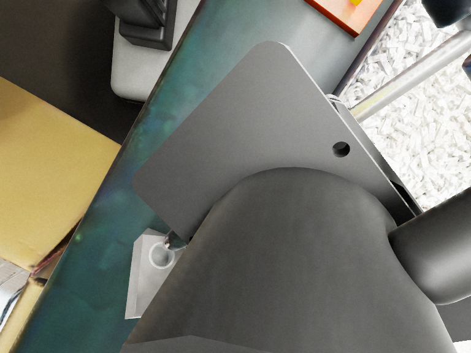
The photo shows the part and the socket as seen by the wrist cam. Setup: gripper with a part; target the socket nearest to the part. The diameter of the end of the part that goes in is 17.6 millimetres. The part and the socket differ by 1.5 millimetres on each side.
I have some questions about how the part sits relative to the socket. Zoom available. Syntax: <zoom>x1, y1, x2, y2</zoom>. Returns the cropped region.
<zoom>120, 210, 220, 310</zoom>
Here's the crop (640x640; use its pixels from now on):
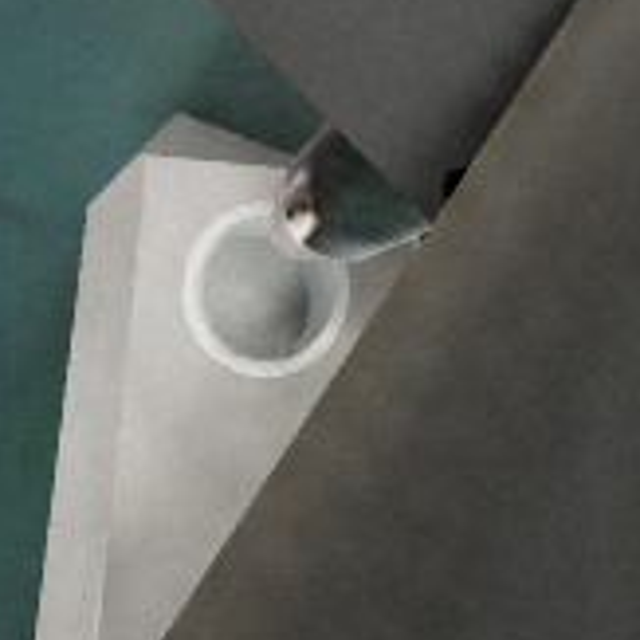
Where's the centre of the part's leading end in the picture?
(296, 230)
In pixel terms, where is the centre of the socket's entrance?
(268, 287)
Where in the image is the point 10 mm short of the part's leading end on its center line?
(335, 203)
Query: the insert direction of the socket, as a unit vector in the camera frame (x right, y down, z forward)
[-0.58, 0.46, 0.67]
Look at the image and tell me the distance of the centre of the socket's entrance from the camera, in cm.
24.3 cm
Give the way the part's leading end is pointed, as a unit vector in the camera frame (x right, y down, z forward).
[-0.71, 0.53, 0.47]
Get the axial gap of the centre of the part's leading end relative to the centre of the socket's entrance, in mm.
3.1
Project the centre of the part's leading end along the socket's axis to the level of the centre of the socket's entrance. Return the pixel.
(288, 235)
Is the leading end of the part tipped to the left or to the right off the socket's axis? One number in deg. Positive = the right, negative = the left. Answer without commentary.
-10
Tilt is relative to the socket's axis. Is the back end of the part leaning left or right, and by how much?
Right, 10°
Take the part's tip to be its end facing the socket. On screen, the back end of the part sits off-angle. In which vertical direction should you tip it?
Down
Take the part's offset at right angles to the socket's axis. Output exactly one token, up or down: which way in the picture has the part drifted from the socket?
up
